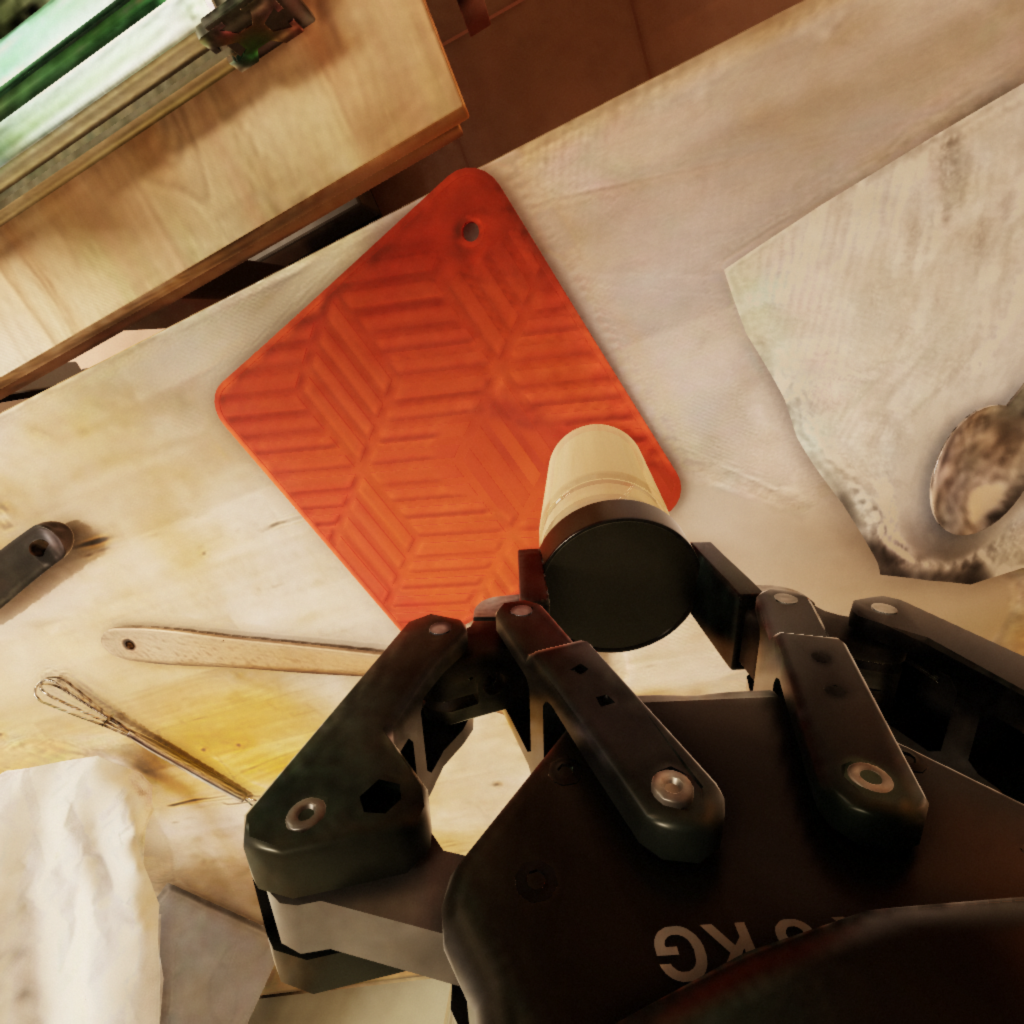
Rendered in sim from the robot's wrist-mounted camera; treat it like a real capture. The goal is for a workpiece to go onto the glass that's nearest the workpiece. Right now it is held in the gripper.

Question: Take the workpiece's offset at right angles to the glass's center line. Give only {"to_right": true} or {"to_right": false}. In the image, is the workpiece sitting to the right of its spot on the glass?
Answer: {"to_right": true}
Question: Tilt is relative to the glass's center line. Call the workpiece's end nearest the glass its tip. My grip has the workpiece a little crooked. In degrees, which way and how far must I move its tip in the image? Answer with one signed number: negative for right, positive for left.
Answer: -6°
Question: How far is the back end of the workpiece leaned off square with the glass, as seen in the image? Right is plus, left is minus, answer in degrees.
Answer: 6°
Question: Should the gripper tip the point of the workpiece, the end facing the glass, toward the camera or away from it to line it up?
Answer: Away from it
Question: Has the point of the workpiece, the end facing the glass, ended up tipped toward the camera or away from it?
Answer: Toward the camera
